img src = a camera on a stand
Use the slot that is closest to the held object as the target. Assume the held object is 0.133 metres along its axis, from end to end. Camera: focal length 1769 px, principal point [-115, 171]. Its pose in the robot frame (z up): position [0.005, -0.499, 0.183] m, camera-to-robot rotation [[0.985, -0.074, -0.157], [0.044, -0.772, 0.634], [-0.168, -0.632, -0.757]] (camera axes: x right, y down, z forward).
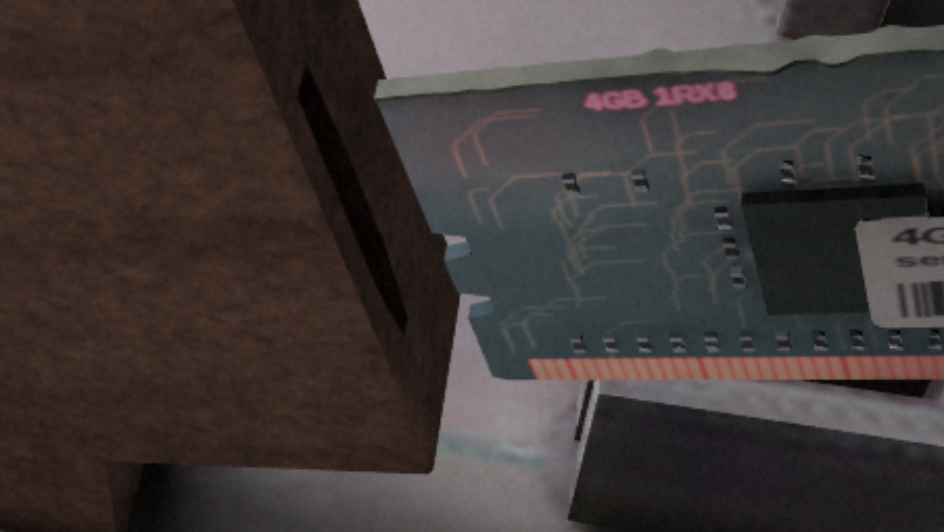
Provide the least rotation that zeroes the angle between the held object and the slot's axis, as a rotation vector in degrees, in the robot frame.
[0, 1, 0]

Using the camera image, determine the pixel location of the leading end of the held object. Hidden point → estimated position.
[439, 241]

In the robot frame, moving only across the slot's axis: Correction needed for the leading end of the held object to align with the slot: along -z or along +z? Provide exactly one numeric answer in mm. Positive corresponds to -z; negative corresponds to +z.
14.1

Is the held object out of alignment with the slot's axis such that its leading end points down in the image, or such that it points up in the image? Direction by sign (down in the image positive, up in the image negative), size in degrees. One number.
1

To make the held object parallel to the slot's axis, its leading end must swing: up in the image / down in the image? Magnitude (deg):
Up, 1°

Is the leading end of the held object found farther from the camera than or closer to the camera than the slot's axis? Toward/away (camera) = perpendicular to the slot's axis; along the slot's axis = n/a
Closer

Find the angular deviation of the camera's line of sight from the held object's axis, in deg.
75°

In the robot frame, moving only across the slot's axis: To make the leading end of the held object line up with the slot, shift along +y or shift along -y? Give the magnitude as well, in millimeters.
+y, 13.6 mm

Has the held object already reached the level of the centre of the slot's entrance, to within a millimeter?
No

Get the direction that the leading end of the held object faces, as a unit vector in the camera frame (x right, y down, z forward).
[-0.84, 0.07, 0.54]

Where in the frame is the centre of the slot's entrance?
[357, 210]

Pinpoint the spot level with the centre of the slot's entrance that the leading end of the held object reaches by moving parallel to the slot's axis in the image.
[270, 246]

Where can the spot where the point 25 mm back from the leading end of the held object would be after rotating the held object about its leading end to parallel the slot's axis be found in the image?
[864, 230]

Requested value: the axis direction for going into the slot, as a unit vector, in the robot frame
[-0.92, 0.26, -0.29]

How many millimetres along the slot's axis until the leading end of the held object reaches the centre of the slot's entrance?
11.8 mm

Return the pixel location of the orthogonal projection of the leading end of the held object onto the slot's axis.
[509, 204]

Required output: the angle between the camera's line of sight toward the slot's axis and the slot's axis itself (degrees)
73°

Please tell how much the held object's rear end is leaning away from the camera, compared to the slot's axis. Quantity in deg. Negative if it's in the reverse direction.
-1

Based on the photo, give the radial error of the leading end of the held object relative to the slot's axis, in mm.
21.2 mm
